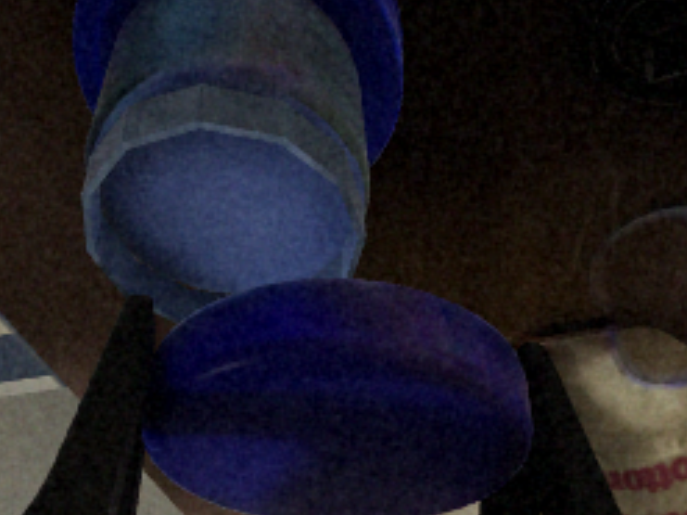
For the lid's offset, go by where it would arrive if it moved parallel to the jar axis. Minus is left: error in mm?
19.9 mm
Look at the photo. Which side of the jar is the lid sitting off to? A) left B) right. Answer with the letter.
B
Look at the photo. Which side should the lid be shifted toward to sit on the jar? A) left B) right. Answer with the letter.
A
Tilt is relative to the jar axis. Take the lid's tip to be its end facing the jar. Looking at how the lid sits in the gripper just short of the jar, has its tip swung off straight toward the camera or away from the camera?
Its tip has swung 4° toward the camera.
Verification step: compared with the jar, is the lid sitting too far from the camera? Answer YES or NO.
NO
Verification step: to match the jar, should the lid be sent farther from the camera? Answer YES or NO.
YES
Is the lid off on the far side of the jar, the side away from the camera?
No
